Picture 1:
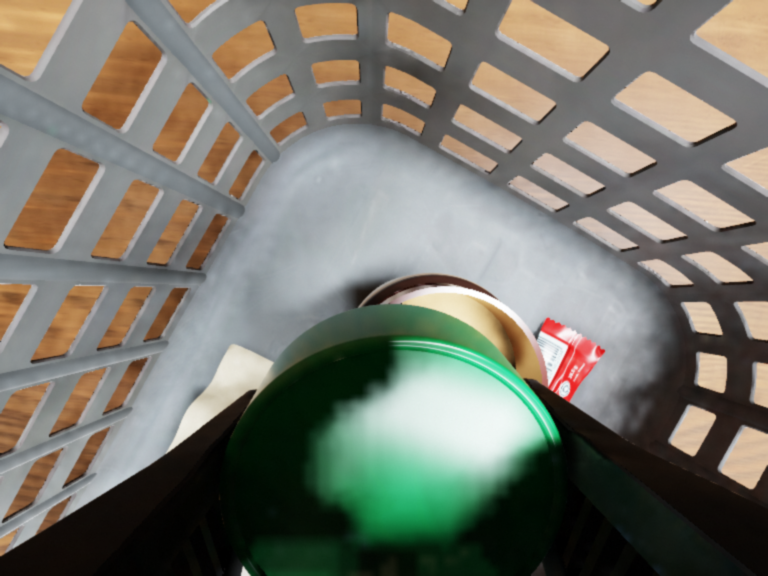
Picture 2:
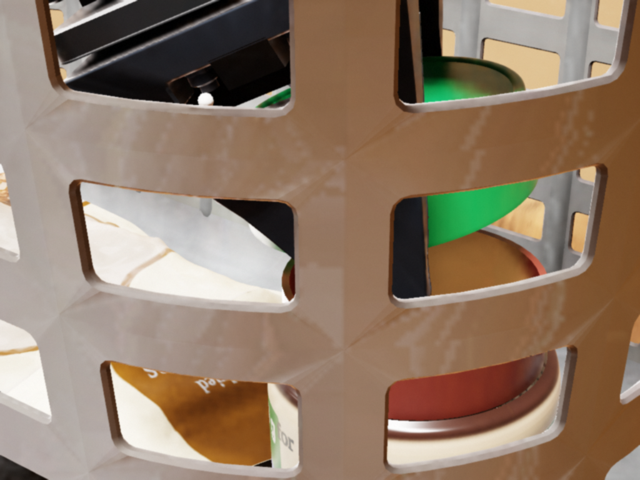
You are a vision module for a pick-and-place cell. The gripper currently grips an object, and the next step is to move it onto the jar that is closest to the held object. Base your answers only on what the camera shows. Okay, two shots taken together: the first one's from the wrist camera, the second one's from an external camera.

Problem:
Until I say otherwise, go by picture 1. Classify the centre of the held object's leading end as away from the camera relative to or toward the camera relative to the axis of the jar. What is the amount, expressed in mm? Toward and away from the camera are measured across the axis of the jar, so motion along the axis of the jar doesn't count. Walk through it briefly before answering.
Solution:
Picture 1: leading end at (390, 436), jar at (445, 390)
Picture 2: leading end at (391, 191), jar at (414, 277)
Let g be the gap along the axis, d the offset away from picture 1's camera, and s the offset to the right in picture 1
s ≈ -17.1 mm
In picture 1 it looks 2.8 mm out along the axis: 0.35 g + 0.91 d + 0.21 s = 2.8
In picture 2 it looks 19.6 mm out along the axis: 0.89 g - 0.1 d - 0.45 s = 19.6
Solving: g = 13.6 mm, d = 1.8 mm
Final answer: away, 1.8 mm

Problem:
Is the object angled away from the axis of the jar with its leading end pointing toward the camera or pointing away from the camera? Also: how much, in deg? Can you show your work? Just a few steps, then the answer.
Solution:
If it were straight, the object would be seen about 25° from end-on
It's seen about 35° from end-on
Its back end leans 35 - 25 = 10° away from the camera, so its leading end points toward the camera
Final answer: toward, 10°
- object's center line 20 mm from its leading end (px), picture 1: (396, 501)
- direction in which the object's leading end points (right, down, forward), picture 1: [-0.03, -0.21, 0.98]
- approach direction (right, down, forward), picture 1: [-0.02, -0.03, 1.00]
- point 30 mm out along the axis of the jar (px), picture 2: (415, 151)
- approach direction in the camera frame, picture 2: [0.02, 0.90, 0.44]
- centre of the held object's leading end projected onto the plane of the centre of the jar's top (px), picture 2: (391, 244)
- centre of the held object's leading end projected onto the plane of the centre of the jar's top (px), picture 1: (389, 414)
